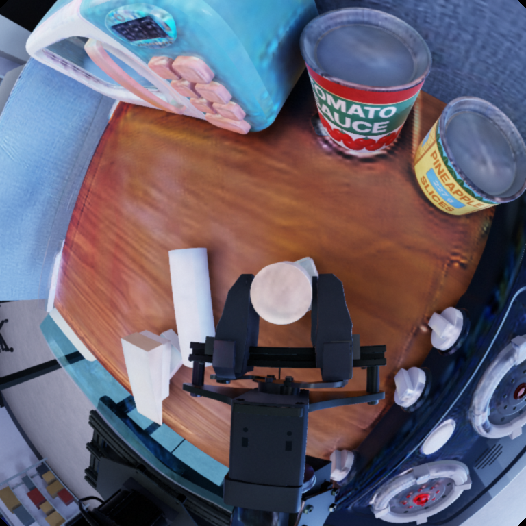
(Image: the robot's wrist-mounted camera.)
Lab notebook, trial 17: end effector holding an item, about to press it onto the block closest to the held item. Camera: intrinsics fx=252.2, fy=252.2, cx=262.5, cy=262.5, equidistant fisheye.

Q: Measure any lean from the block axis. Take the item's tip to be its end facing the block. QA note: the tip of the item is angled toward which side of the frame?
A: Left
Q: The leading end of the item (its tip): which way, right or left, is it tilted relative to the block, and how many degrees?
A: Left, 6°
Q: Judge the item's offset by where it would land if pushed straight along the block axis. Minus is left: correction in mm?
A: 4.2 mm
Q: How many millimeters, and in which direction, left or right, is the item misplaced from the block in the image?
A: 4.2 mm, left
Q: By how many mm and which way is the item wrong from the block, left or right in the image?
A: 4.2 mm left
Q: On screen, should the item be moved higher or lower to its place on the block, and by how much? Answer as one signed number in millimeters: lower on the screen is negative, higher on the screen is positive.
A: -2.6 mm
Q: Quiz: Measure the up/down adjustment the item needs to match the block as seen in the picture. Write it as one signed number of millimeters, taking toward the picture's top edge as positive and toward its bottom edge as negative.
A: -2.6 mm
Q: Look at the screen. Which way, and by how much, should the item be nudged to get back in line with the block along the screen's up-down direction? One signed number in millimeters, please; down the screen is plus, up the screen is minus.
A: +2.6 mm
